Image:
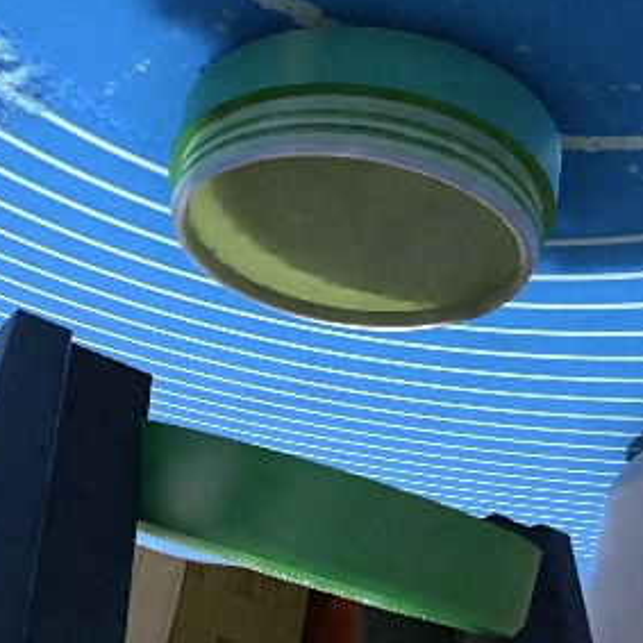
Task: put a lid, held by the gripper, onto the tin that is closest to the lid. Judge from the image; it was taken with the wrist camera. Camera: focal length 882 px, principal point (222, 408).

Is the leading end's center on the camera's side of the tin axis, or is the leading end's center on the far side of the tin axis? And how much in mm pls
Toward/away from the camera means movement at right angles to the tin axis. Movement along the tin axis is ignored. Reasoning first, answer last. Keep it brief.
Leading end at (299, 485), tin at (345, 257)
Gap along the axis ≈ 28.3 mm
Pushed straight on, it lands at (345, 234)
Its miss has a component of 22.8 px towards the camera
Scale that way ≈ 4.39 px/mm
Offset = 22.8 / 4.39 = 5.2 mm
Answer: 5.2 mm to the camera's side
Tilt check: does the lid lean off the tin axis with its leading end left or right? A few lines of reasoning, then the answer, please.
Leading end at (299, 485)
10 mm back along its center line: (271, 584)
If it were straight, that would be at (281, 586)
The difference has a component of 10.8 px left
At about 10.42 px/mm, that's 10.8 / 10.42 = 1.0 mm
Its tail end leans asin(1.0 / 10) = 6° that way, so its leading end points right
Answer: Right
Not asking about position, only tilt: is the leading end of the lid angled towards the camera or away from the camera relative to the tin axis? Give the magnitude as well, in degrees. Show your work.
Leading end at (299, 485)
10 mm back along its center line: (271, 584)
If it were straight, that would be at (281, 586)
The difference has a component of 1.6 px away from the camera
At about 1.19 px/mm, that's 1.6 / 1.19 = 1.3 mm
Its tail end leans asin(1.3 / 10) = 7° that way, so its leading end points towards the camera
Answer: 7° towards
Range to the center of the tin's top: 10.3 cm
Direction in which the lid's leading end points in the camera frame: [0.29, -0.94, 0.15]
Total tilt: 10°
